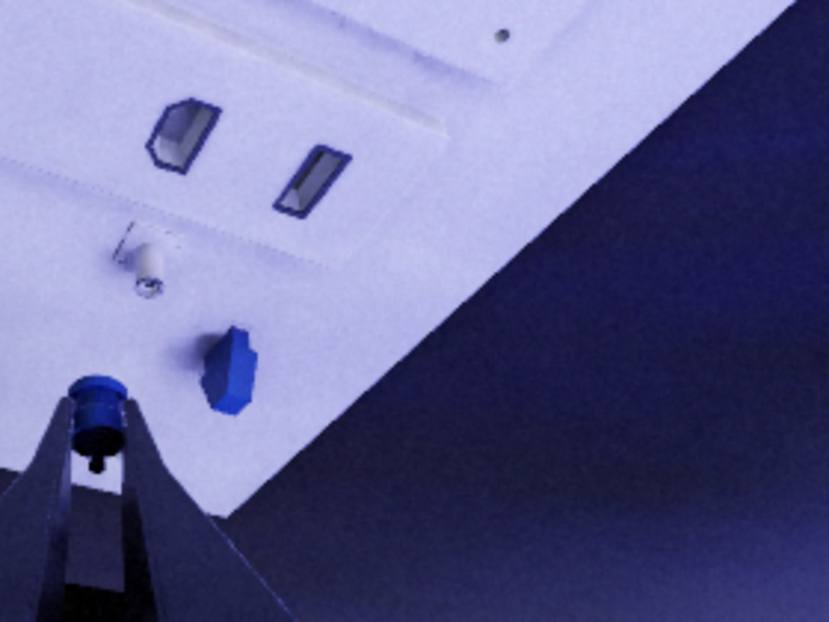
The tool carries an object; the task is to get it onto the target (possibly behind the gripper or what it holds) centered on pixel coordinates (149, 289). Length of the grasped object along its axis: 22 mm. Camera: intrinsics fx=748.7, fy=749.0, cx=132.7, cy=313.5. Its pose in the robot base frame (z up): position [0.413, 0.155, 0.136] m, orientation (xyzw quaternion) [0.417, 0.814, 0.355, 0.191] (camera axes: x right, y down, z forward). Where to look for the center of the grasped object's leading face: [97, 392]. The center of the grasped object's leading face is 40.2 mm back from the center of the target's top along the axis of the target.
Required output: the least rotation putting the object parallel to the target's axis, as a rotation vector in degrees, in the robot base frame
[0, 2, 0]

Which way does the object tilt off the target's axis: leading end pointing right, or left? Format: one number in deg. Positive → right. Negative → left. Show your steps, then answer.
Leading end at [97, 392]
20 mm back along its center line: [95, 462]
If it were straight, that would be at [93, 464]
The difference has a component of 2.3 px right
At about 4.45 px/mm, that's 2.3 / 4.45 = 0.5 mm
Its tail end leans asin(0.5 / 20) = 1° that way, so its leading end points left
=> -1

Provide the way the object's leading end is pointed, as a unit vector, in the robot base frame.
[0.04, 0.00, -1.00]

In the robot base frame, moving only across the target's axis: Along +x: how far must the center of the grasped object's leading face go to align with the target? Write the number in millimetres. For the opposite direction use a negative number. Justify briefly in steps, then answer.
Move right ≈ 12.7 mm, along [-0.56, 0.83, 0.00]
Move farther from the camera ≈ 4.6 mm, along [0.83, 0.56, 0.00]
x: 12.7 × -0.56 + 4.6 × 0.83 = -3.3 mm
=> -3.3

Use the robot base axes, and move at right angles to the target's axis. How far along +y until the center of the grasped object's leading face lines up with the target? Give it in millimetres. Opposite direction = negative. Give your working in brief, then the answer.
Move right ≈ 12.7 mm, along [-0.56, 0.83, 0.00]
Move farther from the camera ≈ 4.6 mm, along [0.83, 0.56, 0.00]
y: 12.7 × 0.83 + 4.6 × 0.56 = 13.1 mm
=> 13.1

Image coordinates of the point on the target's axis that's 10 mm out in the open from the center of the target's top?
[149, 315]

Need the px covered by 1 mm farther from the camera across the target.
2.5

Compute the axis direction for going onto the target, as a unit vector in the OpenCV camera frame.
[0.02, -0.74, 0.67]

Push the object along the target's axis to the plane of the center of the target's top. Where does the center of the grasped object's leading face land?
[104, 276]

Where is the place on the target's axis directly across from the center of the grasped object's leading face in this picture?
[149, 405]
